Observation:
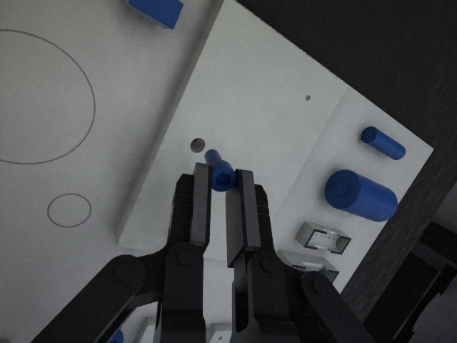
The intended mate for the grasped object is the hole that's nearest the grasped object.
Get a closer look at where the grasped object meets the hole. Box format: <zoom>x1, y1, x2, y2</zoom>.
<zoom>160, 100, 260, 200</zoom>
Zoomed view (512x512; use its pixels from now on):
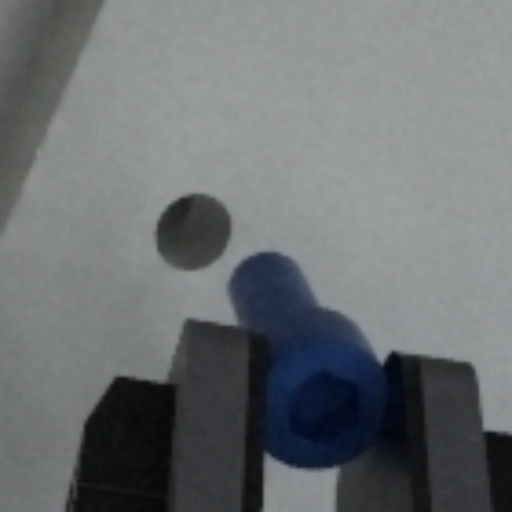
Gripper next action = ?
Swing the grasped object's rear end 12° to the right, pivoting on its leading end. Move the grasped object 0.7 mm to the right and 2.6 mm toward the bottom of the picture. Then slide it straight in.
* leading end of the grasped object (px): [265, 286]
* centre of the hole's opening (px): [194, 233]
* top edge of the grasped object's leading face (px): [264, 249]
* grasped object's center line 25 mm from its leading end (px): [318, 399]
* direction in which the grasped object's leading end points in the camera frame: [-0.23, -0.43, 0.87]
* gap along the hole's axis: 22.7 mm
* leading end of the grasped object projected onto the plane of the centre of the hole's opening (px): [187, 212]
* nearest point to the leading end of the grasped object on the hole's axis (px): [272, 308]
